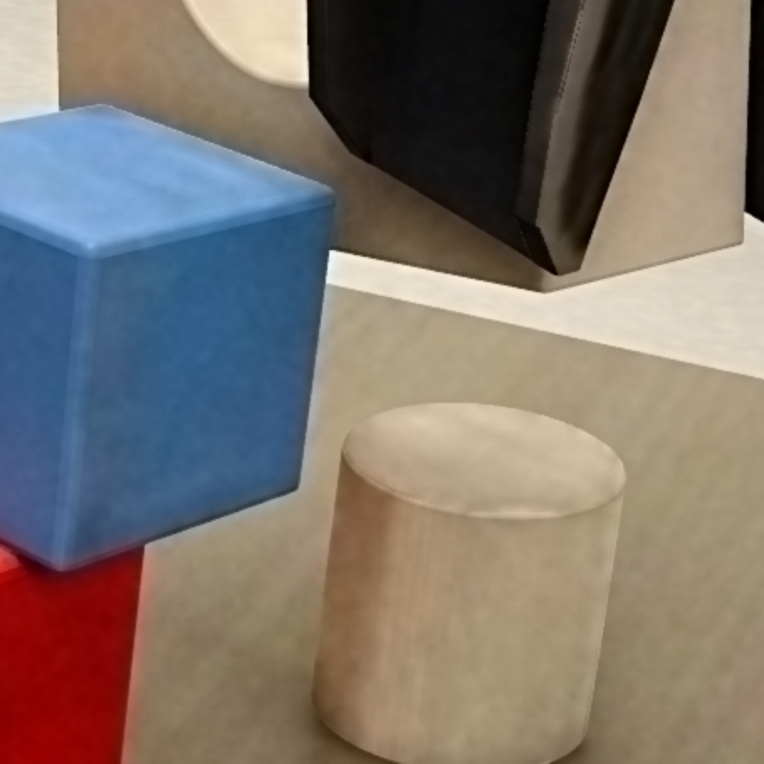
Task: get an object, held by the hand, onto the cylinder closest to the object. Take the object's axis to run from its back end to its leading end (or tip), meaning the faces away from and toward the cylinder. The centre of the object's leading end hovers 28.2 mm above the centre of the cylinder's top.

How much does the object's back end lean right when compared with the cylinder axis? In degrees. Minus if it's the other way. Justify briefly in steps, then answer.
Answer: Leading end at (392, 219)
10 mm back along its center line: (392, 114)
If it were straight, that would be at (406, 117)
The difference has a component of 14.0 px left
At about 10.72 px/mm, that's 14.0 / 10.72 = 1.3 mm
Its back end leans asin(1.3 / 10) = 7° that way, so its leading end points right
Final answer: -7

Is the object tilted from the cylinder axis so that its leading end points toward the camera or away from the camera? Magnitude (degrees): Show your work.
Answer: If it were straight, the object would be seen about 72° from end-on
It's seen about 78° from end-on
Its back end leans 78 - 72 = 6° away from the camera, so its leading end points toward the camera
Final answer: toward, 6 deg

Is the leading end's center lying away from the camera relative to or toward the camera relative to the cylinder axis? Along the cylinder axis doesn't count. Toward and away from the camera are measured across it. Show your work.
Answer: Leading end at (392, 219), cylinder at (485, 455)
Gap along the axis ≈ 28.2 mm
Pushed straight on, it lands at (356, 490)
Its miss has a component of 53.3 px toward the camera
Scale that way ≈ 3.82 px/mm
Offset = 53.3 / 3.82 = 14.0 mm
Final answer: toward
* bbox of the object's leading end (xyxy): [58, 157, 746, 295]
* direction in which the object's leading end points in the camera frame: [-0.02, 0.95, 0.30]
